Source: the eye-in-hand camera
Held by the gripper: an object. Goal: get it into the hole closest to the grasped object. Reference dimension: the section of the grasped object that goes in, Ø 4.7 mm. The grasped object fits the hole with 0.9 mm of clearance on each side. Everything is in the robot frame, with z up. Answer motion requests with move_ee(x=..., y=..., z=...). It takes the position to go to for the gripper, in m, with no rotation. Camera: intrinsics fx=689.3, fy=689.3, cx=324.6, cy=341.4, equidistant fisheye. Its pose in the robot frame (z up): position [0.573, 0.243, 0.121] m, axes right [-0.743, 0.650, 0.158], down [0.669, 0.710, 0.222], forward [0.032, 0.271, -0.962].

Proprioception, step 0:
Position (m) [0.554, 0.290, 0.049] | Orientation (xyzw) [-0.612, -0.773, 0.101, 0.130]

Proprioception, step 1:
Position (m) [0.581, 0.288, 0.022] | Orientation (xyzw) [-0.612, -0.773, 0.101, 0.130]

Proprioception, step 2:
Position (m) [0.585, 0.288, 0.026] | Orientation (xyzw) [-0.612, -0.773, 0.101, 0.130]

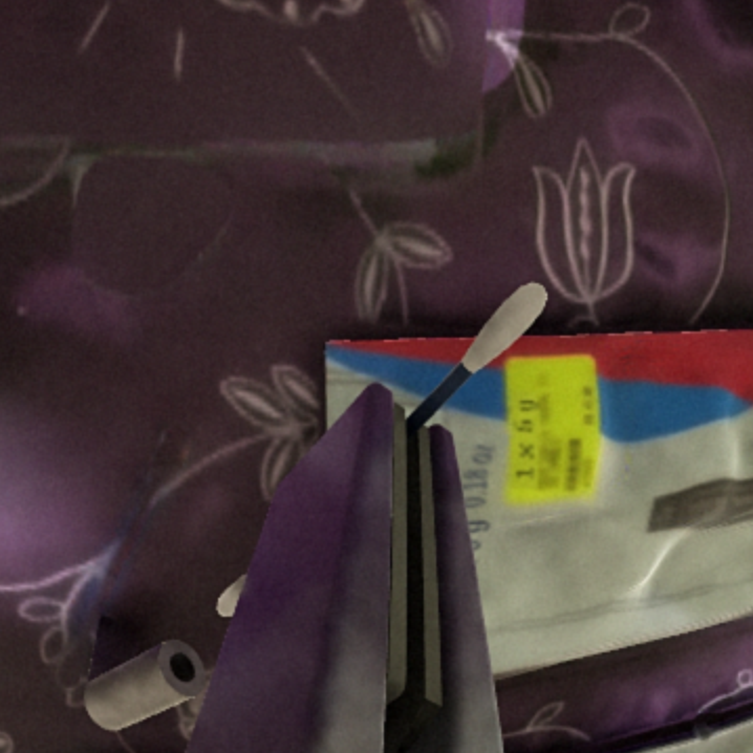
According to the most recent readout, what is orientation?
[-0.612, -0.773, 0.101, 0.130]
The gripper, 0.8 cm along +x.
move_ee(x=0.593, y=0.288, z=0.026)
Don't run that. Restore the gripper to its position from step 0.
move_ee(x=0.554, y=0.290, z=0.049)
